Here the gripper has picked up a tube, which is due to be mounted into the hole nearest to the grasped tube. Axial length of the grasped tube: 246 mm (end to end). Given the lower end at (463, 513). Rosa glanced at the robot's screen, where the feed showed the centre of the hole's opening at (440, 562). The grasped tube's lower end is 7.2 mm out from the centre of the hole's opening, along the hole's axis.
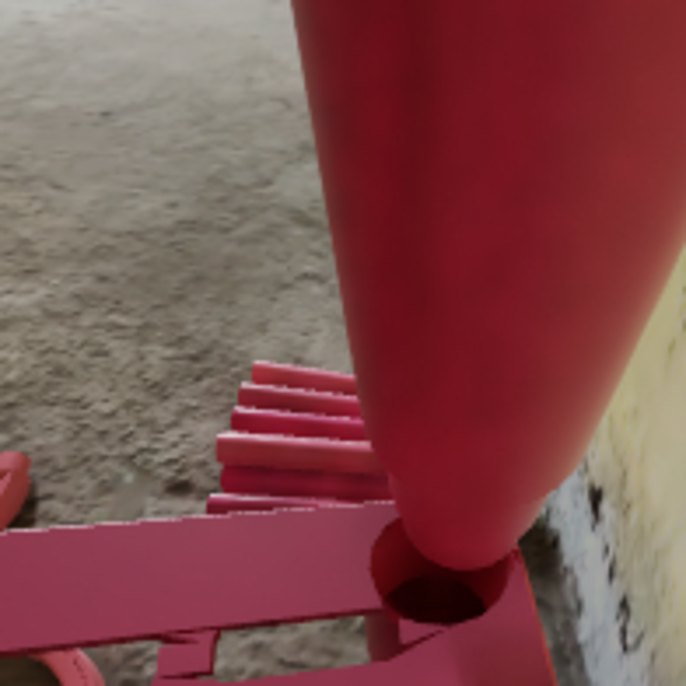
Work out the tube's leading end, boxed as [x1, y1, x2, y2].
[402, 461, 524, 569]
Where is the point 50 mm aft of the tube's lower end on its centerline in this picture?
(514, 157)
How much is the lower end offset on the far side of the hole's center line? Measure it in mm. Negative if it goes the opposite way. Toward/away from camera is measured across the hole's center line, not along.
5
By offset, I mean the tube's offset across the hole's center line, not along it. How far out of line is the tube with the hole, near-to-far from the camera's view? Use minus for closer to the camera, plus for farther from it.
+5 mm
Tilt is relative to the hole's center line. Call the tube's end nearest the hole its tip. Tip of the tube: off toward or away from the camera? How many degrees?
Away, 10°
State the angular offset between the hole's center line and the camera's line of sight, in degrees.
32°
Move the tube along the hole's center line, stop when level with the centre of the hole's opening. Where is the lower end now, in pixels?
(459, 540)
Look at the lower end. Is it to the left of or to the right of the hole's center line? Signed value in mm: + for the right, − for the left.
2
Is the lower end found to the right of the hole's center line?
Yes
